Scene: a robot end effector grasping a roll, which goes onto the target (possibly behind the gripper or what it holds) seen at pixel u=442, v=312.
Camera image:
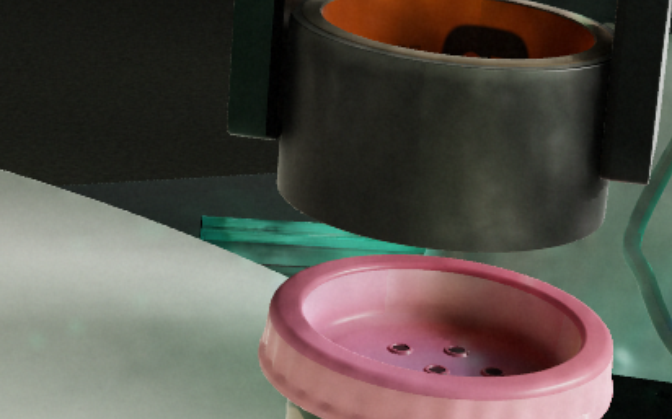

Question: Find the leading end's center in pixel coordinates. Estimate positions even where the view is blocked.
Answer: (441, 198)
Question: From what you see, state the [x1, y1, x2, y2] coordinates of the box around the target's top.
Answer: [270, 251, 612, 383]
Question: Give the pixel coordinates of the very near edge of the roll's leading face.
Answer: (434, 253)
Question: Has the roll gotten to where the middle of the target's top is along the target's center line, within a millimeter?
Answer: No
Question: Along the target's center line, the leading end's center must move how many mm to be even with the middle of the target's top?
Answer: 17.4 mm
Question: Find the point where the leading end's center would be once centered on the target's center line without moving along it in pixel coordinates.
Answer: (457, 198)
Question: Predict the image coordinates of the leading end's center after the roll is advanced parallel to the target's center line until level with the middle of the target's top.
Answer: (427, 313)
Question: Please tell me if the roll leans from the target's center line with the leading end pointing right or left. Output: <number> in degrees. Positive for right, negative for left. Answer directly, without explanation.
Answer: +1
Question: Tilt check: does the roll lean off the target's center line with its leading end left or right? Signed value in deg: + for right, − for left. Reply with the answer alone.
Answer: +1
